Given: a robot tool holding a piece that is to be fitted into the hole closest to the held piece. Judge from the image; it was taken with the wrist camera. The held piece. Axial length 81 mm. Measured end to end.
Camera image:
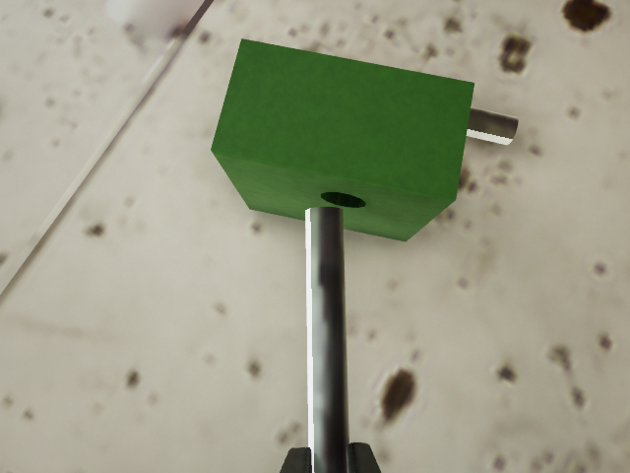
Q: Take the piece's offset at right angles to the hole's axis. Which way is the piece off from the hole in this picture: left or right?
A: left

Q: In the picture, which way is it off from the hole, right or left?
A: left

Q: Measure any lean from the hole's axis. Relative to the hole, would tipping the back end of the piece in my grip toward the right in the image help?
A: No

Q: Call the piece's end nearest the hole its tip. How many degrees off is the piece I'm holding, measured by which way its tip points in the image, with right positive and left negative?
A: -13°

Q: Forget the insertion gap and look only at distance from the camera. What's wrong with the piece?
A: Too close to the camera.

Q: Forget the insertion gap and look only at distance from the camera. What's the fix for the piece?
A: Move it away from the camera.
